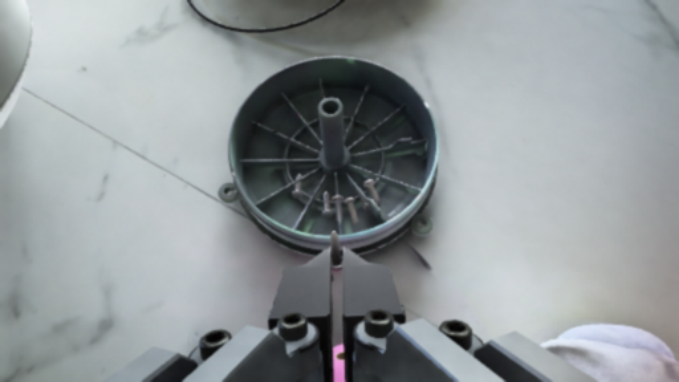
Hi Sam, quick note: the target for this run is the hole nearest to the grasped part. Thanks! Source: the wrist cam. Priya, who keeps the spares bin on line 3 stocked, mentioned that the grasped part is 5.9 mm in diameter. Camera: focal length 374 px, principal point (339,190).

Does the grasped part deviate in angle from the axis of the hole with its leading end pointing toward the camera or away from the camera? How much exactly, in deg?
away, 13°

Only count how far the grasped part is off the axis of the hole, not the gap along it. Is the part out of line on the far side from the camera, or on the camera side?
On the camera side, 6.2 mm.
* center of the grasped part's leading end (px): (337,270)
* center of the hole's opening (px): (345,355)
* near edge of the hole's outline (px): (345,359)
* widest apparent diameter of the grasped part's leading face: 16 px
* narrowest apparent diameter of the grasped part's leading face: 7 px
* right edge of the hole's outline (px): (354,354)
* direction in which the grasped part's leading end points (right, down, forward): [0.08, 0.97, 0.22]
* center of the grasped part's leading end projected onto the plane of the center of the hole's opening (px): (345,363)
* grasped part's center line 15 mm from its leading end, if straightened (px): (334,229)
